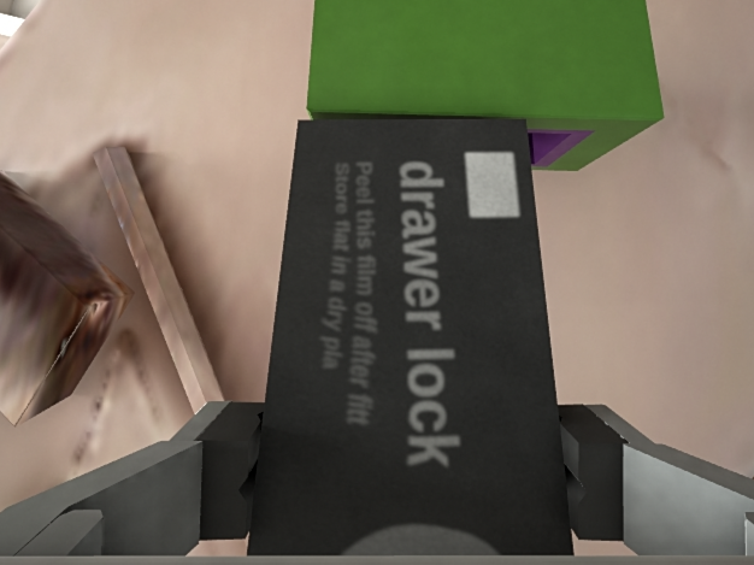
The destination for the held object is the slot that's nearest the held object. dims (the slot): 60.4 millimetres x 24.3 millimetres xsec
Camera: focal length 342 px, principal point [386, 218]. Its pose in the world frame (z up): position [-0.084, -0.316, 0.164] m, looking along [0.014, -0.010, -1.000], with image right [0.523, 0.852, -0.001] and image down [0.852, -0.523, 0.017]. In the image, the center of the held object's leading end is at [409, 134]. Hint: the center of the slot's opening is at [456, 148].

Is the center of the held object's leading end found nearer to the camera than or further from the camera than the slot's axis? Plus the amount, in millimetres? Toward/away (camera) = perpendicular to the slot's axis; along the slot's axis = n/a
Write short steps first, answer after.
Leading end at [409, 134], slot at [456, 148]
Gap along the axis ≈ 4.5 mm
Pushed straight in, it lands at [409, 118]
Its miss has a component of 31.5 px nearer to the camera
Scale that way ≈ 1.51 px/mm
Offset = 31.5 / 1.51 = 20.9 mm
Answer: Nearer, 20.9 mm
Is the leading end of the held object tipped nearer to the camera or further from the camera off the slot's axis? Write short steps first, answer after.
If it were straight, the held object would be seen about 64° from end-on
It's seen about 66° from end-on
Its tail end leans 66 - 64 = 2° further from the camera, so its leading end points nearer to the camera
Answer: Nearer
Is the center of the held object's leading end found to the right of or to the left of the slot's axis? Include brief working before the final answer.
Leading end at [409, 134], slot at [456, 148]
Gap along the axis ≈ 4.5 mm
Pushed straight in, it lands at [409, 118]
Its miss has a component of 46.7 px to the left
Scale that way ≈ 3.45 px/mm
Offset = 46.7 / 3.45 = 13.5 mm
Answer: Left
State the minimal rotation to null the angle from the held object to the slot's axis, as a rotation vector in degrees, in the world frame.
[-1, -1, -1]
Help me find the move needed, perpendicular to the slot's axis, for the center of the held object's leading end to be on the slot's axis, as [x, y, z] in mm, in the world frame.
[12.4, 11.6, -18.2]
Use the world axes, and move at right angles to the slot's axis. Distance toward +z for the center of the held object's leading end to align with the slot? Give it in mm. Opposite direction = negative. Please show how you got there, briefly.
Move to the right ≈ 13.5 mm, along [0.51, 0.85, 0.14]
Move further from the camera ≈ 20.9 mm, along [0.26, 0.00, -0.96]
z: 13.5 × 0.14 + 20.9 × -0.96 = -18.2 mm
Answer: -18.2
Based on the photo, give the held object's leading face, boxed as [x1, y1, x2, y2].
[298, 114, 526, 150]
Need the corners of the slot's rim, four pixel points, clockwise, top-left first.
[359, 128], [571, 133], [534, 164], [364, 160]
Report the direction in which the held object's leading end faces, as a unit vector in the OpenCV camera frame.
[0.01, -0.98, 0.18]
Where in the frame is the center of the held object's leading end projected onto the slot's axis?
[457, 161]
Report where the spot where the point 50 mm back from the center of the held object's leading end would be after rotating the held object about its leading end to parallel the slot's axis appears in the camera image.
[407, 333]
